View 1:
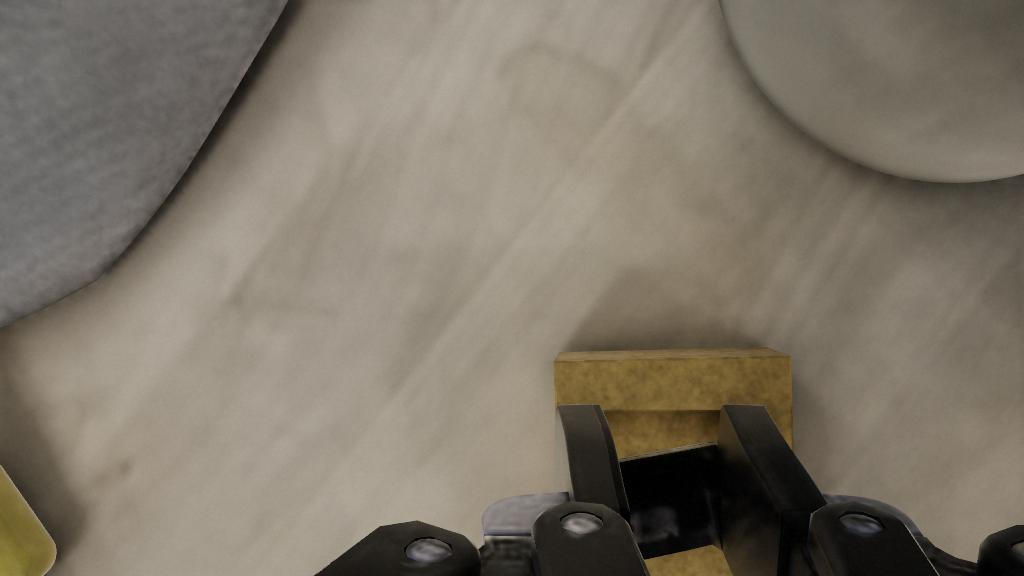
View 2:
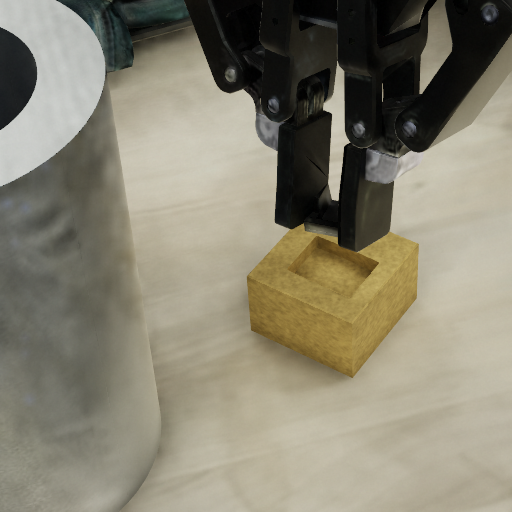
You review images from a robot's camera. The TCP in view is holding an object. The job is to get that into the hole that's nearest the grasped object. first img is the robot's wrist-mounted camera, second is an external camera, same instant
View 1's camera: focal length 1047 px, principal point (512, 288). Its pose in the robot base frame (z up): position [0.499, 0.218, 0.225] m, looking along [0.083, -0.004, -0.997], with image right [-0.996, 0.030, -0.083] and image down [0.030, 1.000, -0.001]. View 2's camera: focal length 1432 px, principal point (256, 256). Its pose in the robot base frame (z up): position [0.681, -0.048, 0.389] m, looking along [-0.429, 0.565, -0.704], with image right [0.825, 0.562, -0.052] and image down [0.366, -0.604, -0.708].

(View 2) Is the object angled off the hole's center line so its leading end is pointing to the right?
Yes
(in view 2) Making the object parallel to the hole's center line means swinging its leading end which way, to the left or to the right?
Left
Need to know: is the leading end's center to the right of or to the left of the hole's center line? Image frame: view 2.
Right
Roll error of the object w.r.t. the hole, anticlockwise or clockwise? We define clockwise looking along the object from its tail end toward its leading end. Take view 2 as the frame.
Anticlockwise
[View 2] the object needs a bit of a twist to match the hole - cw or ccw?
cw
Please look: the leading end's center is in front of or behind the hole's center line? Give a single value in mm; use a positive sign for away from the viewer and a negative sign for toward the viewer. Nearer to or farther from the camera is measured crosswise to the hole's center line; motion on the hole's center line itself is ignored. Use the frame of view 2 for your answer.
0.7
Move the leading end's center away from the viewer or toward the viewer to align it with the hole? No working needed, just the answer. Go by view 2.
Toward
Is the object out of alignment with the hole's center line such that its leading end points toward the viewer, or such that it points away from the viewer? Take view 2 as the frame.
Toward
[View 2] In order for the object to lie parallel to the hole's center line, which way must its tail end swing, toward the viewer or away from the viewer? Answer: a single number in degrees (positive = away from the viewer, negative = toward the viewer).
-3
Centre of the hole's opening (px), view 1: (665, 464)
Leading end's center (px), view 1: (655, 502)
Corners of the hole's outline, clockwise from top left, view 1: (591, 410), (735, 407), (739, 519), (594, 521)
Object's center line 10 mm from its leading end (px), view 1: (667, 514)
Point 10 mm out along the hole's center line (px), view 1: (668, 474)
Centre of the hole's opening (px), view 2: (332, 266)
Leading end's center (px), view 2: (343, 221)
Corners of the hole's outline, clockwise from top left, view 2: (316, 235), (380, 262), (349, 298), (285, 269)
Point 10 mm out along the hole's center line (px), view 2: (332, 245)
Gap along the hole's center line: 21.0 mm
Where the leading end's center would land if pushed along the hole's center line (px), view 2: (344, 264)
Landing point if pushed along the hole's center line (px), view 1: (649, 479)
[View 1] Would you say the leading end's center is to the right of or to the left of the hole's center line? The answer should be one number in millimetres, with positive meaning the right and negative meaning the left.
-2.9
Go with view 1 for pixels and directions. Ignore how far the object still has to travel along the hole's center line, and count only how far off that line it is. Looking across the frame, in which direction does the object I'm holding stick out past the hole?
To the left.
